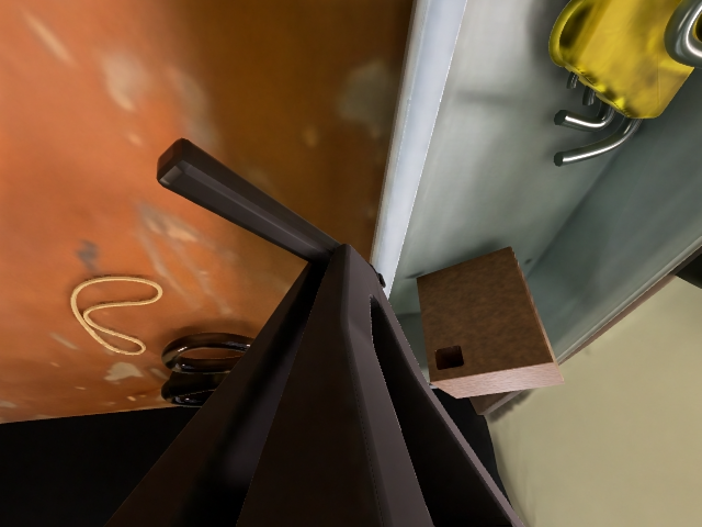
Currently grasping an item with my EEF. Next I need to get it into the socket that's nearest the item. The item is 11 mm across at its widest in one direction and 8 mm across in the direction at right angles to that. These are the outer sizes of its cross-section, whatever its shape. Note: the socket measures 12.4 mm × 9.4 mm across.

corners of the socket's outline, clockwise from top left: (434, 350), (460, 344), (464, 365), (437, 370)
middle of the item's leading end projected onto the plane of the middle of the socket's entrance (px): (445, 348)

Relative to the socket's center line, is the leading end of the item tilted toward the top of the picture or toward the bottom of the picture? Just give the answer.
up

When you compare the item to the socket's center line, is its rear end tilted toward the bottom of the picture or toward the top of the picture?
down
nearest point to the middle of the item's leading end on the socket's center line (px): (371, 296)

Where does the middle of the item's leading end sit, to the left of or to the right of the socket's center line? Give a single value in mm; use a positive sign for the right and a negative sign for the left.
-0.5

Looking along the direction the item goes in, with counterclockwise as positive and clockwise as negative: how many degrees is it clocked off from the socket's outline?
12°

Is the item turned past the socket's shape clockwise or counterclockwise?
counterclockwise

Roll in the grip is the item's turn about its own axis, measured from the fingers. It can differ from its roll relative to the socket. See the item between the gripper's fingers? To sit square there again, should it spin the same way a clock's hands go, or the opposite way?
It should spin the same way as a clock's hands, by 7°.
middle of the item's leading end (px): (369, 284)
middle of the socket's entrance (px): (448, 357)
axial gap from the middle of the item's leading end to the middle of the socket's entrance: 66.1 mm

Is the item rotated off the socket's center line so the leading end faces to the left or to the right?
left

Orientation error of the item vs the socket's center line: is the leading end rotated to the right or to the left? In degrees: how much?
left, 3°

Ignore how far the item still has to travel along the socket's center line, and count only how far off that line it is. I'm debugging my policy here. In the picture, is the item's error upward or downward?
Upward
